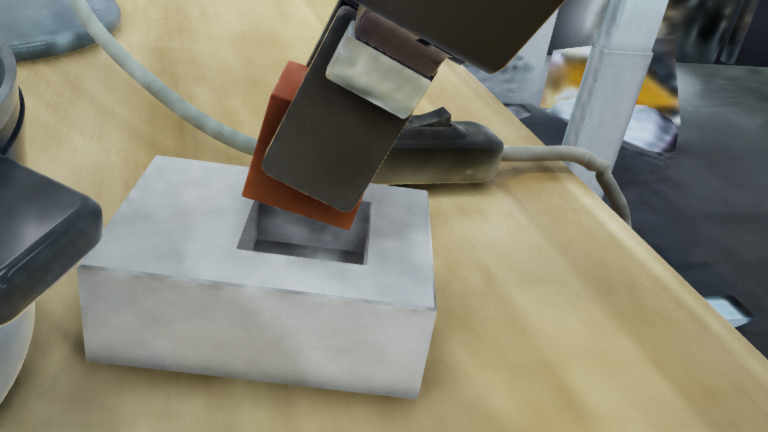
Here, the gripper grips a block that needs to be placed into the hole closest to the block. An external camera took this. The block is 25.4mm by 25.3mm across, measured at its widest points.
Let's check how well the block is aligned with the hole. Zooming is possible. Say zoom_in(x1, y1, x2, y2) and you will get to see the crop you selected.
zoom_in(140, 50, 400, 310)
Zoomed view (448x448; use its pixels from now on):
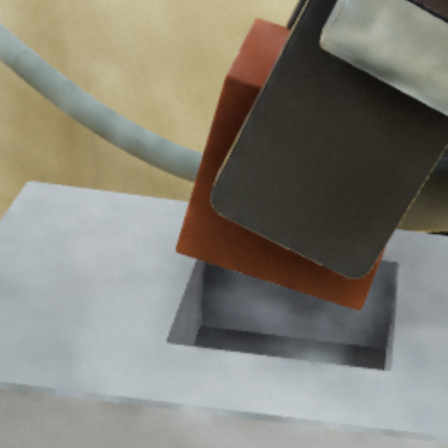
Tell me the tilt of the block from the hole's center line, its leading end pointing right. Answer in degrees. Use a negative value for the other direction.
-11.8
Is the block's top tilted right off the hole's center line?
yes
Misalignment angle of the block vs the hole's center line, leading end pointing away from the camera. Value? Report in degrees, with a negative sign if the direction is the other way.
-0.7
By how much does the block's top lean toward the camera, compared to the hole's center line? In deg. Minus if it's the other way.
-0.7
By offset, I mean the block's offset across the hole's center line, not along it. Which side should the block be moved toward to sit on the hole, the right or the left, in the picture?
right
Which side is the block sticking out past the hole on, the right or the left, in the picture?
left
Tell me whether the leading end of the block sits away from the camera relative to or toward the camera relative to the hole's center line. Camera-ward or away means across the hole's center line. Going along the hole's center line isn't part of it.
away
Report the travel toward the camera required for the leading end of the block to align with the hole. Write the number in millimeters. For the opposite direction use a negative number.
8.1
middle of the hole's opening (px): [291, 299]
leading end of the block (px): [280, 240]
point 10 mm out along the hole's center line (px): [297, 234]
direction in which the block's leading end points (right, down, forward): [-0.34, 0.83, 0.45]
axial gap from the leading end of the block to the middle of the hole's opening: 4.4 mm
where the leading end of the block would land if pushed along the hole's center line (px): [277, 268]
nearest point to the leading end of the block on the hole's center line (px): [294, 271]
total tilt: 11.8 degrees
